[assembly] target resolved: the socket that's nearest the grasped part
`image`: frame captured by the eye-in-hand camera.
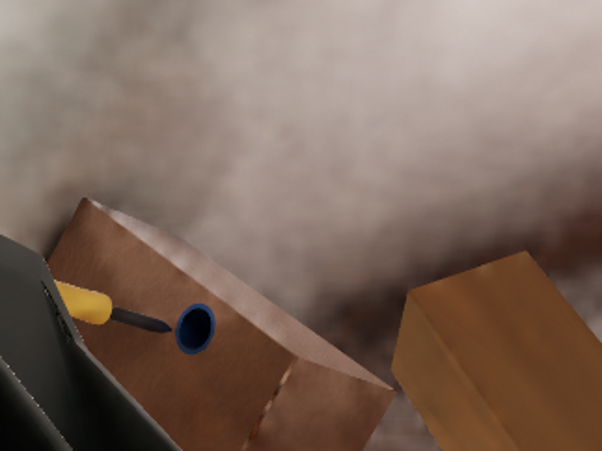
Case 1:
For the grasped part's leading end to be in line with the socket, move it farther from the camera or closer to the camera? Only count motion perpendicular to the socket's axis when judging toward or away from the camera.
closer
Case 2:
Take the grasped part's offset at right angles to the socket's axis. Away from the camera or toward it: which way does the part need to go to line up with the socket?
toward
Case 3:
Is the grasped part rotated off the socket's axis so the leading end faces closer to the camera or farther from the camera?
farther
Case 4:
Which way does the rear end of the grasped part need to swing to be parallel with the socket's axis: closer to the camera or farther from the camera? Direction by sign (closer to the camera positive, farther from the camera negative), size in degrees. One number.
-3
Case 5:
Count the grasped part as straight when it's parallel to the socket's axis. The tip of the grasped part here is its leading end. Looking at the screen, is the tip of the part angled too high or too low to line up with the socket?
Too high
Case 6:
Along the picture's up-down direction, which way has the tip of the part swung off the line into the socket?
Upward
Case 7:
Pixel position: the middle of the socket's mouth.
(195, 328)
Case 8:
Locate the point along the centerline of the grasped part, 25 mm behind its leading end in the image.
(86, 305)
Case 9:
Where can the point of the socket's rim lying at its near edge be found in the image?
(209, 333)
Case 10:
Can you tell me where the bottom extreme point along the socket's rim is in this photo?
(188, 349)
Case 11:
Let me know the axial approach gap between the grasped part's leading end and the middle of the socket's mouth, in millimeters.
4.7 mm
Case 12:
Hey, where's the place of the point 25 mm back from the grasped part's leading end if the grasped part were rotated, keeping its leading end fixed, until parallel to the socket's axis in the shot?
(83, 300)
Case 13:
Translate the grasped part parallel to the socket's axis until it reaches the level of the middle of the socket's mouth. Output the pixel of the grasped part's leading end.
(185, 334)
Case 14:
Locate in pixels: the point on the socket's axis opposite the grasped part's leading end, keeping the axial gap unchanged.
(180, 323)
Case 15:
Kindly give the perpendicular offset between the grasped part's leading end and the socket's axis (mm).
2.7 mm
